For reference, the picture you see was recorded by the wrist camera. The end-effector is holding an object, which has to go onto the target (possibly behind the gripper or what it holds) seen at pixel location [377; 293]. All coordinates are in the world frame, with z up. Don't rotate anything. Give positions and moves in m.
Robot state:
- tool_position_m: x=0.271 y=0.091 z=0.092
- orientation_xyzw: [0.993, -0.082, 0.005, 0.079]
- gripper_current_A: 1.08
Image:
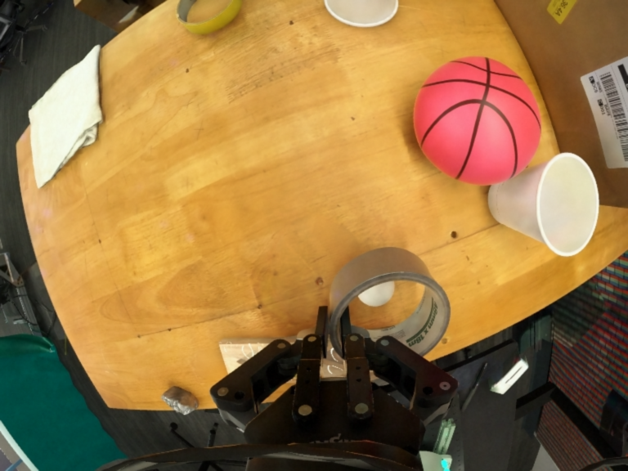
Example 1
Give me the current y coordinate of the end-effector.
0.091
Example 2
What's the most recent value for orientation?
[0.993, -0.082, 0.005, 0.079]
